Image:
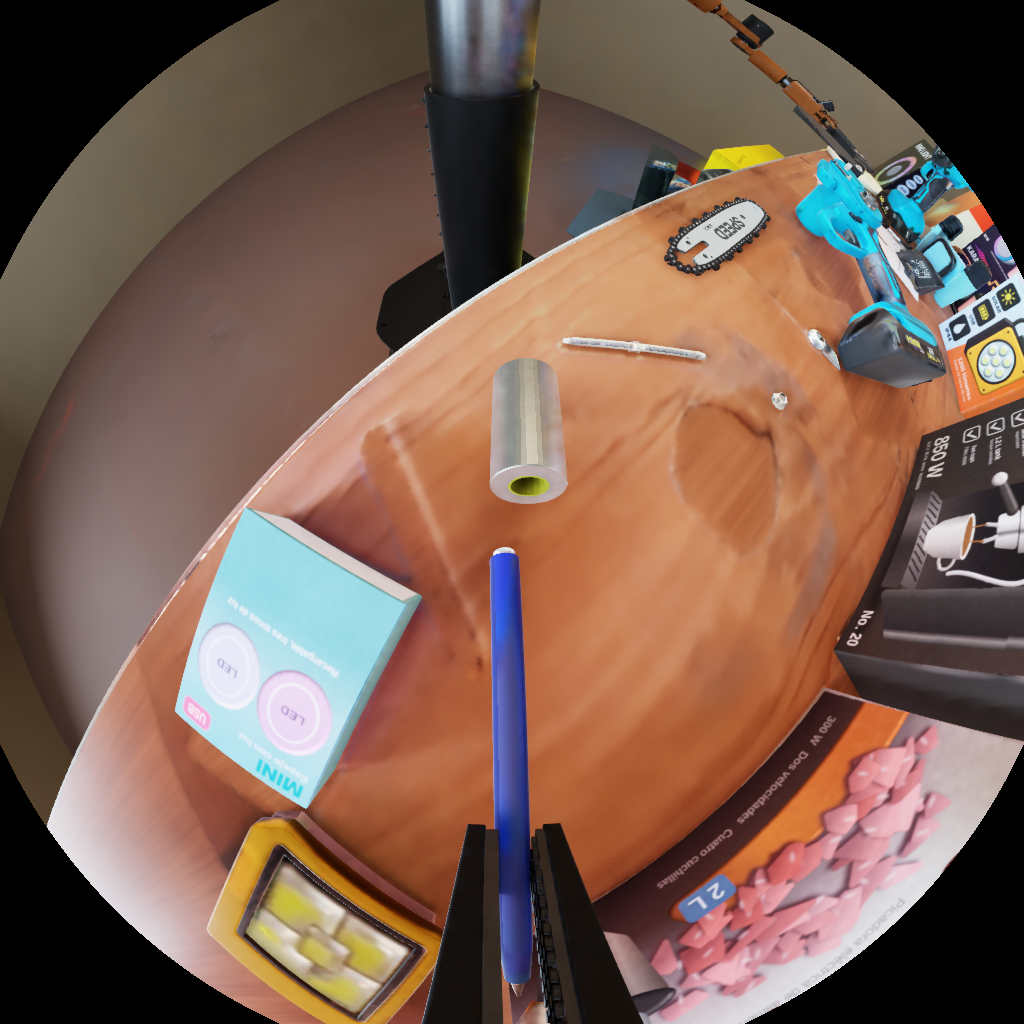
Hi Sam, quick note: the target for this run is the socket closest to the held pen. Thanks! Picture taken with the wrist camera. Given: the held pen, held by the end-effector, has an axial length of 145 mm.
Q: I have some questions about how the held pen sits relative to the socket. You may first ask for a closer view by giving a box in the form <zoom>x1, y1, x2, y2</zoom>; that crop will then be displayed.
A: <zoom>370, 380, 630, 640</zoom>
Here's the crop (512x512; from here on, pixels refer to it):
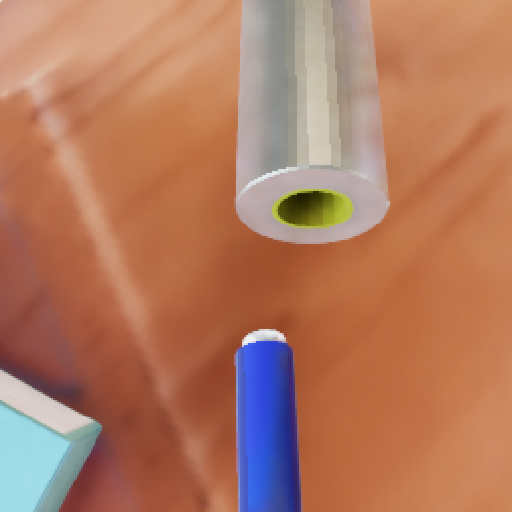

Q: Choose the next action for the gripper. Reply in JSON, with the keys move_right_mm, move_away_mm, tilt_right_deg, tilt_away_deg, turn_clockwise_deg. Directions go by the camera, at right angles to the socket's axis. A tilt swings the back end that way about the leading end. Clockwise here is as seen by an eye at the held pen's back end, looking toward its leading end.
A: {"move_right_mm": 8.5, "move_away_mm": 4.0, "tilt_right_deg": -2, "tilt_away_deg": 7, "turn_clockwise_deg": 0}

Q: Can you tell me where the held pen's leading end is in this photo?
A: (264, 339)

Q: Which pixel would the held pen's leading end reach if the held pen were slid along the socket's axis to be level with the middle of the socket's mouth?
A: (265, 199)

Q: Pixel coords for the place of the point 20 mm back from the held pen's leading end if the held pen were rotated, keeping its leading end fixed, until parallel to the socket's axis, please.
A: (264, 460)
